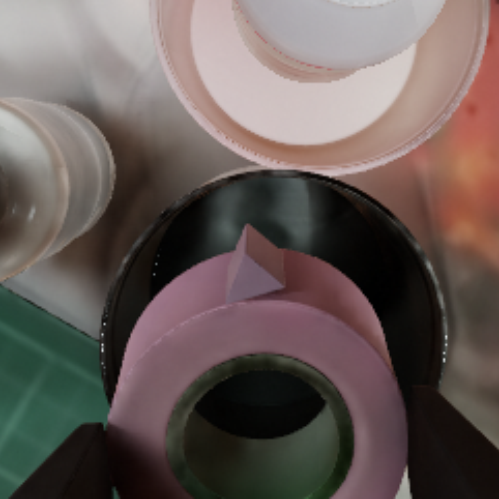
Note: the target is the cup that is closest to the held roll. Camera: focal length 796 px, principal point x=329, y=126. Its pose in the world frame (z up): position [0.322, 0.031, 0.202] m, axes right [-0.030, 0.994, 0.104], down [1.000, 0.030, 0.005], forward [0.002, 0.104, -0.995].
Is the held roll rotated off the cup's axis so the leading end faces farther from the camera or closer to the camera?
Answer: Closer
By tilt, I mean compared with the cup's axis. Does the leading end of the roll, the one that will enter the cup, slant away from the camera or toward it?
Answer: toward
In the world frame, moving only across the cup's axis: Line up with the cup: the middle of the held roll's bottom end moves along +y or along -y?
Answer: +y
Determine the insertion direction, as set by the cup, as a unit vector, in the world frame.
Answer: [0.00, 0.00, -1.00]
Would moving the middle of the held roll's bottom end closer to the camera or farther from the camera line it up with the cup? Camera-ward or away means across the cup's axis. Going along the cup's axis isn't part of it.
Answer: Farther
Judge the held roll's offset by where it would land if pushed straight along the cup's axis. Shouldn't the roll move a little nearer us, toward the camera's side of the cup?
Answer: No
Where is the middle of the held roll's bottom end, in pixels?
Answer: x=258, y=372
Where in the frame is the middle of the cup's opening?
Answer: x=277, y=343
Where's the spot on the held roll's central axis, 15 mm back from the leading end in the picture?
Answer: x=258, y=426
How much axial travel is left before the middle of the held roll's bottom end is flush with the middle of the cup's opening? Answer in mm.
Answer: 21 mm
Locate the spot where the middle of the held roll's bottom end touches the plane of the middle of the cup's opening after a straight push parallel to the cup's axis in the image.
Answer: x=257, y=336
